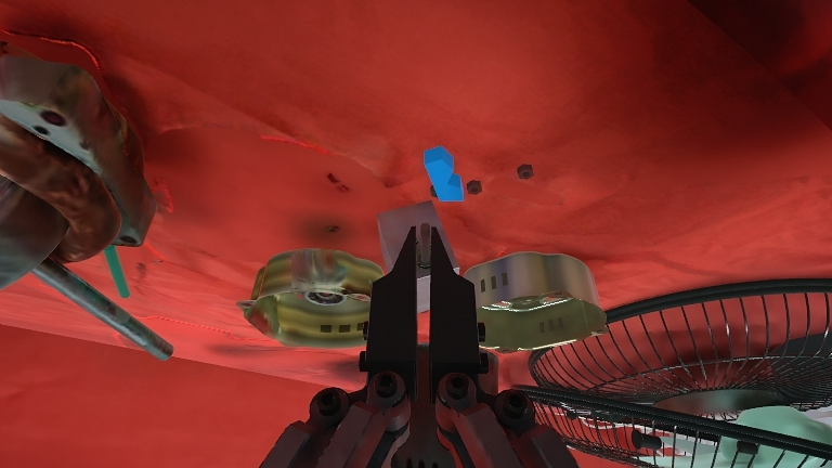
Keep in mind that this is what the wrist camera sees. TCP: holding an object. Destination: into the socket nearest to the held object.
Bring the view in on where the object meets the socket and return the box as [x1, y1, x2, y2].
[380, 200, 490, 310]
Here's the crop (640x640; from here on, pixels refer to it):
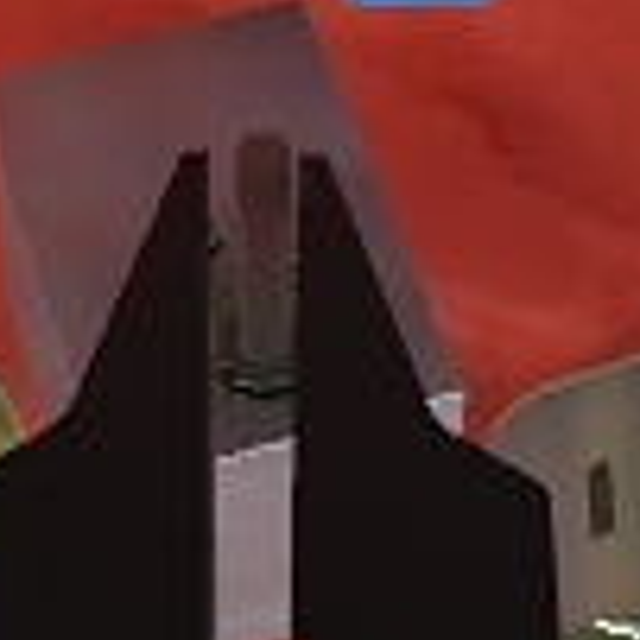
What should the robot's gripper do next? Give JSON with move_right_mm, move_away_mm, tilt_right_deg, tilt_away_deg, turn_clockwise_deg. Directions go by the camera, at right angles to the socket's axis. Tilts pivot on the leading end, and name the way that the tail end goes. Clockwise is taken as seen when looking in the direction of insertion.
{"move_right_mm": 0.2, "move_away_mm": 2.2, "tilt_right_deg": 0, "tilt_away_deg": 5, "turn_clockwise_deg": 0}
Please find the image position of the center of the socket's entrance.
(266, 343)
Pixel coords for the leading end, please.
(263, 358)
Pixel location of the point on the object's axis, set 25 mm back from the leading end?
(262, 185)
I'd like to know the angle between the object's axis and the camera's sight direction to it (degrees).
25 degrees
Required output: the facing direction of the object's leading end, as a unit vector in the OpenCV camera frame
[0.02, 0.47, 0.88]
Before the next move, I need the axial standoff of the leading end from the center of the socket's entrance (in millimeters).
1.7 mm
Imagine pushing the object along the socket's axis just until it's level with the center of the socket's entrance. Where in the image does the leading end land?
(263, 370)
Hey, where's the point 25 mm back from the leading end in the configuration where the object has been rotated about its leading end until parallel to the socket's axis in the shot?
(266, 157)
